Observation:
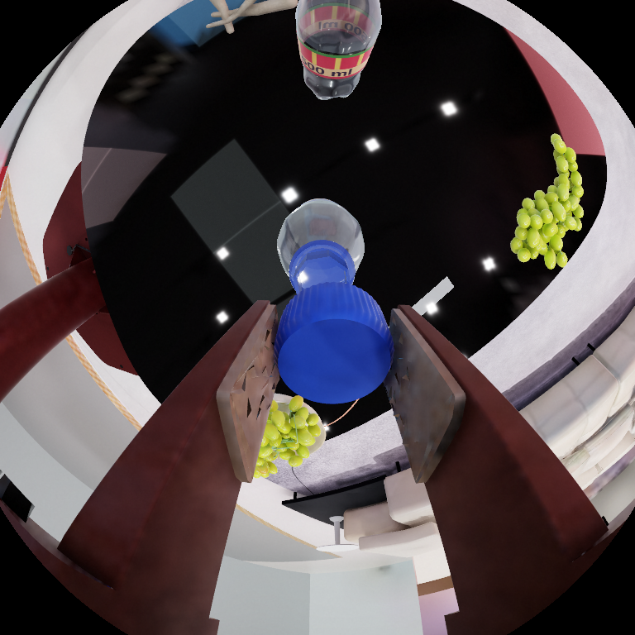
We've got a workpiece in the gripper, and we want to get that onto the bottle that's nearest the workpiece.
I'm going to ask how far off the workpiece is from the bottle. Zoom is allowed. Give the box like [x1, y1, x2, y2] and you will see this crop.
[200, 180, 420, 400]
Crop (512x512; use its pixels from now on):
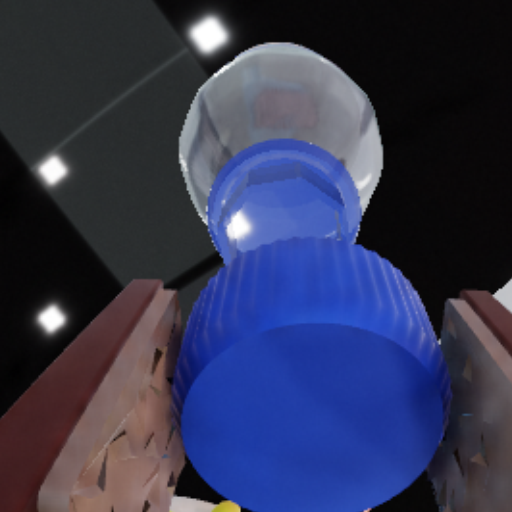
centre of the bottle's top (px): [285, 243]
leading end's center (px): [308, 349]
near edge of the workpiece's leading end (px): [301, 235]
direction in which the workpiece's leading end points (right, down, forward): [0.01, -0.51, 0.86]
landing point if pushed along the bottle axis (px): [297, 243]
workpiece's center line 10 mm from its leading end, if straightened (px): [312, 396]
